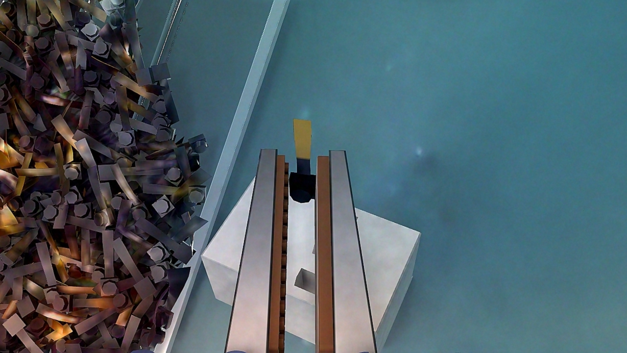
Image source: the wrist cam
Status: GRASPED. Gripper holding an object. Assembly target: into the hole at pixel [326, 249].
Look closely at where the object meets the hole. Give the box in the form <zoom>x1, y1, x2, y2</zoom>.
<zoom>200, 100, 410, 310</zoom>
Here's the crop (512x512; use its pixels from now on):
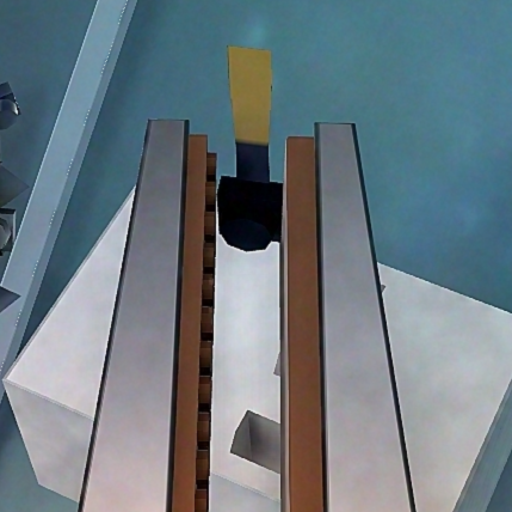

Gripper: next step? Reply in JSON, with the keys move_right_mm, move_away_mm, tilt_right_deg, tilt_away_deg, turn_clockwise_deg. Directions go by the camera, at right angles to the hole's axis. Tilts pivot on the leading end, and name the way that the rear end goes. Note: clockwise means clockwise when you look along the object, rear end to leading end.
{"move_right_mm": 6.5, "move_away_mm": 1.9, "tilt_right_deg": -1, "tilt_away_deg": -2, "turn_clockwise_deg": 17}

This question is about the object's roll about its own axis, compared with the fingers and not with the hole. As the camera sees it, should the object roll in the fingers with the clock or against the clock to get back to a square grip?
against the clock

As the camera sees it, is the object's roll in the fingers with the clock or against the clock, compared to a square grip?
with the clock

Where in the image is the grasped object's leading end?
(250, 237)

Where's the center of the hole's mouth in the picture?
(308, 364)

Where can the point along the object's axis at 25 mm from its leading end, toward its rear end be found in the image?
(245, 88)

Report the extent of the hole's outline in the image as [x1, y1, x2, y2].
[274, 334, 348, 392]

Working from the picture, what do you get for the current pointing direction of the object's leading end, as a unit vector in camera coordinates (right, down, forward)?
[0.01, 0.64, 0.77]

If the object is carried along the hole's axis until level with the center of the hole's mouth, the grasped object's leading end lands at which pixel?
(260, 379)
